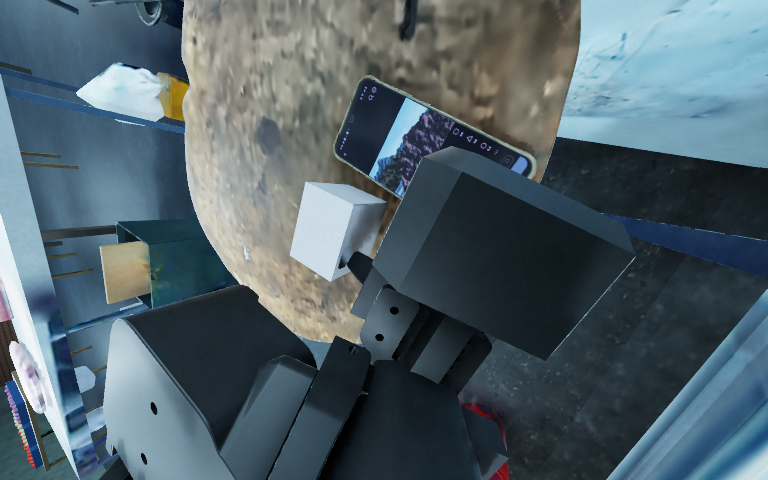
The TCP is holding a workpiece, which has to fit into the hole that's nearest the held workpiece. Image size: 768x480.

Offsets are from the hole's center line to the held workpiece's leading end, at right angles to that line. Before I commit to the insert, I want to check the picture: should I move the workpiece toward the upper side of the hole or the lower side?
Move it toward the lower side in the picture.
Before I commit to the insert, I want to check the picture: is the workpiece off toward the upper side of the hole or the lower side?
It's off toward the upper side in the picture.
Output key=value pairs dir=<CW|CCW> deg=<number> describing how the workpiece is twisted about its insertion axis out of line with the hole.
dir=CW deg=21
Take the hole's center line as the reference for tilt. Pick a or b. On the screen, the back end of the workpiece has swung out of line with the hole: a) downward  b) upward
a
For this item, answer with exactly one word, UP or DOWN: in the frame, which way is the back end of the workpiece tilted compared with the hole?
DOWN
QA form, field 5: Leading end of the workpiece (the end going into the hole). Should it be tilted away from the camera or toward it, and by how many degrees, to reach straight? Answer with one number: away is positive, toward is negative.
-8°
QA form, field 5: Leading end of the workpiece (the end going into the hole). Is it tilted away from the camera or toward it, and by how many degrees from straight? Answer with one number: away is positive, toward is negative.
8°
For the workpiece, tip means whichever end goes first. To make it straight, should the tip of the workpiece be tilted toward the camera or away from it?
The tip should be tilted 8° toward the camera.
